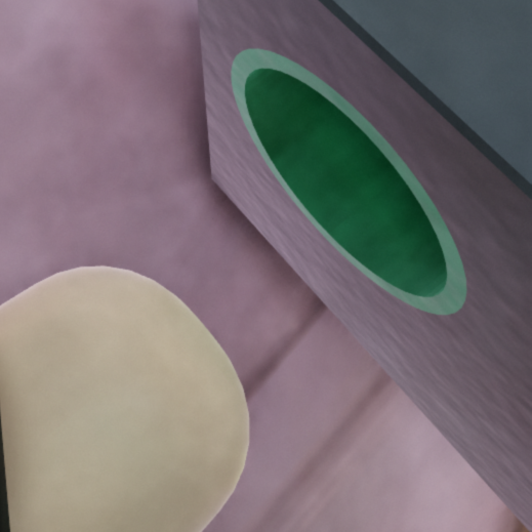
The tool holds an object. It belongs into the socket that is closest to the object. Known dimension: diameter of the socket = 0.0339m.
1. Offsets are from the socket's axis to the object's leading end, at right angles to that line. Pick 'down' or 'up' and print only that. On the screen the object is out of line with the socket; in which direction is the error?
down
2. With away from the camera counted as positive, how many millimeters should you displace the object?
1.9 mm
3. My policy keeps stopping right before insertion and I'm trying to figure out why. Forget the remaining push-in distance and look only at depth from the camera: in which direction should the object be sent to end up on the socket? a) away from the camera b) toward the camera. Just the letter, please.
a
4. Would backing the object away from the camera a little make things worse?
No
